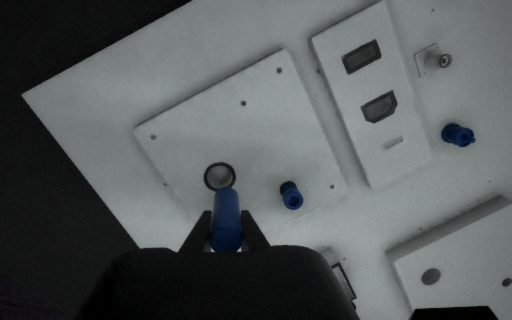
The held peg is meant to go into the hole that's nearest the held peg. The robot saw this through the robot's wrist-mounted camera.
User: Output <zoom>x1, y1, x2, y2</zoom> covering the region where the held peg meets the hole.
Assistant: <zoom>170, 150, 300, 280</zoom>
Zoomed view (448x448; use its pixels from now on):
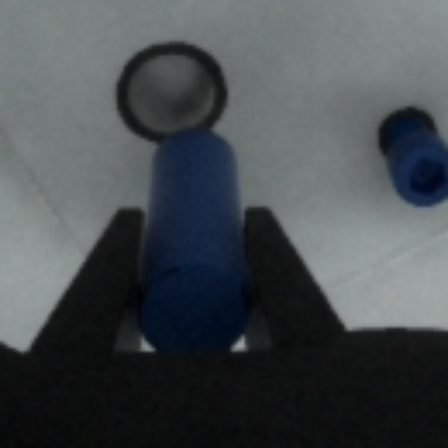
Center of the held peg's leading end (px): (194, 166)
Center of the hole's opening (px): (171, 95)
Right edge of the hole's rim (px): (215, 93)
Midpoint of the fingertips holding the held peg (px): (185, 230)
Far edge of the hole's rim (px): (172, 135)
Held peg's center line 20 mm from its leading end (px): (194, 216)
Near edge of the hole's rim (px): (170, 53)
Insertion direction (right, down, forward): [-0.11, -0.31, 0.94]
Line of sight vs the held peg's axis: 25°
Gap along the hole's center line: 14.8 mm
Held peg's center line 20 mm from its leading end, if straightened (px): (196, 217)
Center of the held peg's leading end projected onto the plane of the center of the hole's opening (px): (193, 135)
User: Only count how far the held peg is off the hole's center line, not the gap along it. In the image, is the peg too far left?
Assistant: No
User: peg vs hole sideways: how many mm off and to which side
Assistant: 4.0 mm, right
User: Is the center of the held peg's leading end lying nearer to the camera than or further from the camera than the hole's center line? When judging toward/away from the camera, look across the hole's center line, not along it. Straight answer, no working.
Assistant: Further
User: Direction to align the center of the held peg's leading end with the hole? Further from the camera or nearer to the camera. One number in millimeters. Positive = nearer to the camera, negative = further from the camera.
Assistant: 8.7
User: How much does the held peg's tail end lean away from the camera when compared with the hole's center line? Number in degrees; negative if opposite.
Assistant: -1
